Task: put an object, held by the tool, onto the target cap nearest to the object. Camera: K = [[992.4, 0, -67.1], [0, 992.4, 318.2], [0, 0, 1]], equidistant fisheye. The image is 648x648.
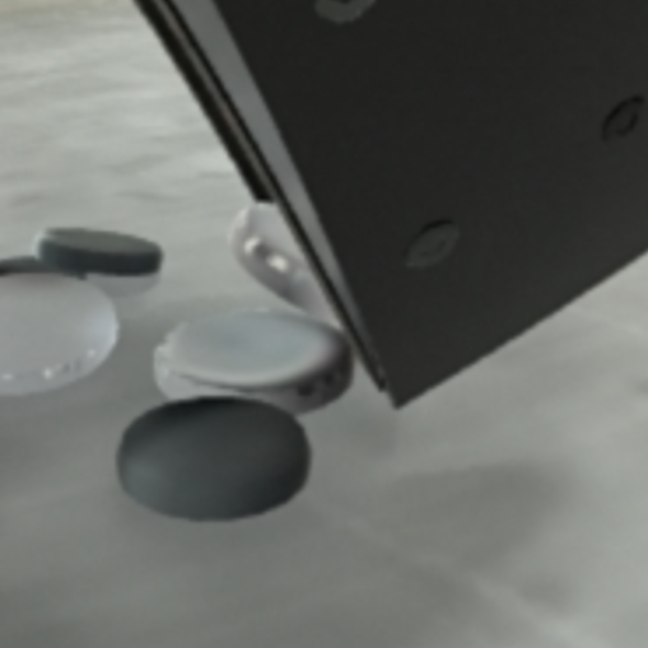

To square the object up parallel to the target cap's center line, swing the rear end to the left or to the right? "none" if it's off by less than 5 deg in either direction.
Left
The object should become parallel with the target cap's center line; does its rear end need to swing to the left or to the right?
Left
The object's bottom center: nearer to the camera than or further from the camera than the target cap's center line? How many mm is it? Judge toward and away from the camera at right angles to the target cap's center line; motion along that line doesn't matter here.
9 mm nearer
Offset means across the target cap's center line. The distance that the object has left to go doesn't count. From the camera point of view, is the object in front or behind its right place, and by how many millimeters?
In front, 9 mm
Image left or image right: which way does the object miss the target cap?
Image right
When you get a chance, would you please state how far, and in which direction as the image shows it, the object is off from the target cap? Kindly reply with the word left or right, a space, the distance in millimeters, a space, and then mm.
right 7 mm
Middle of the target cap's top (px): (254, 344)
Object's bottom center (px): (335, 283)
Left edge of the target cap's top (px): (153, 344)
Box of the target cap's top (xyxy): [153, 304, 356, 392]
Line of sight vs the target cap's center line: 65 deg
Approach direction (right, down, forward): [0.15, 0.92, 0.37]
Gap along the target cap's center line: 9 mm
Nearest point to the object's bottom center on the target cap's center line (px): (252, 249)
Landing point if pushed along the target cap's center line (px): (333, 387)
